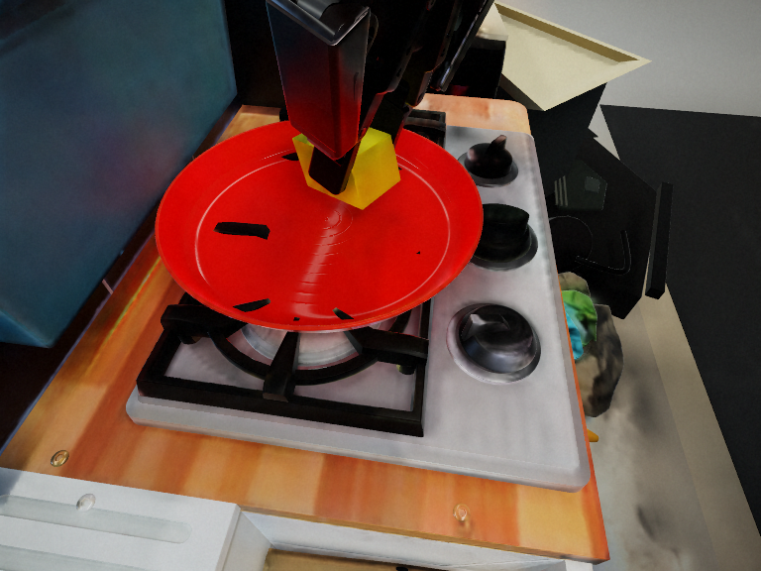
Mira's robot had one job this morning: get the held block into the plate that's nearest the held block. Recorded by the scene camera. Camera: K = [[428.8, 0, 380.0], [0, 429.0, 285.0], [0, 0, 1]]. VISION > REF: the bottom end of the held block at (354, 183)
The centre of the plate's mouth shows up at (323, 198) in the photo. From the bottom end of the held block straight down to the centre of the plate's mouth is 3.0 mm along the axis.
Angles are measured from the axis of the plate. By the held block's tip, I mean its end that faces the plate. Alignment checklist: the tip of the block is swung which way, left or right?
left
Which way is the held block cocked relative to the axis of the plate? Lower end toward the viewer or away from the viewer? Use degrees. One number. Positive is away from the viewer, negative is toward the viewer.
-5
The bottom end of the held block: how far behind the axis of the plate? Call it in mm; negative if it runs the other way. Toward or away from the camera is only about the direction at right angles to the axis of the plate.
8.7
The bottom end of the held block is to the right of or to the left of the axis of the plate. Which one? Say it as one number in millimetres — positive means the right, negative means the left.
18.7
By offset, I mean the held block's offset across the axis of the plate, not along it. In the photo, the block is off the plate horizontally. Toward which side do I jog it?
The left side
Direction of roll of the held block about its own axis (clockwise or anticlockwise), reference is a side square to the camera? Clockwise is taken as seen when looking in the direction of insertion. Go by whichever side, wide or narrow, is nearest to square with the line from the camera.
clockwise
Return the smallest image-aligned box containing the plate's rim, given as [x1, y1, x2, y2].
[159, 118, 479, 324]
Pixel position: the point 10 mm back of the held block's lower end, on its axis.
(355, 167)
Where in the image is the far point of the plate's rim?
(321, 118)
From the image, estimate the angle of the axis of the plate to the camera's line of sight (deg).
52
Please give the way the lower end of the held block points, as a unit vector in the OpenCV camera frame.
[-0.06, 0.71, 0.70]
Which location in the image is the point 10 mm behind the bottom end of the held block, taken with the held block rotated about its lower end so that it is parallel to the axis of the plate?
(354, 168)
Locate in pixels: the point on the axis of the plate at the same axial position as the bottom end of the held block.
(323, 193)
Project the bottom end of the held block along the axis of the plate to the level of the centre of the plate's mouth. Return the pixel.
(355, 187)
